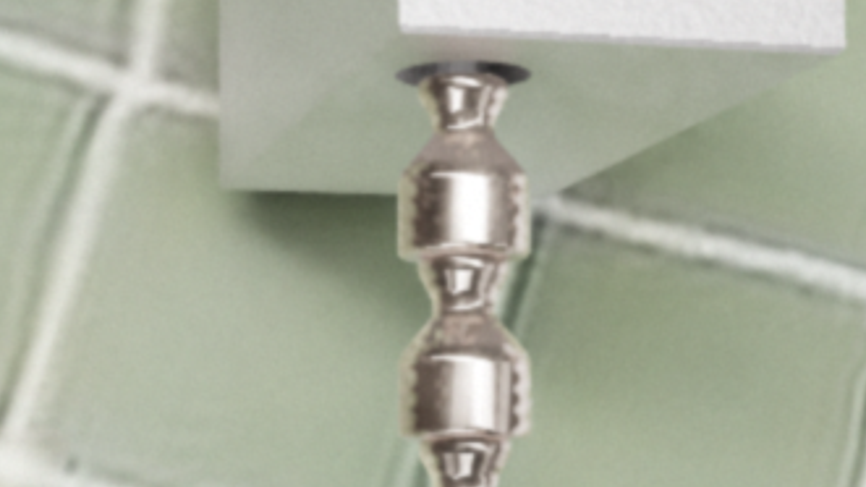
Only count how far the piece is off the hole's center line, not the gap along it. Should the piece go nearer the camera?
No
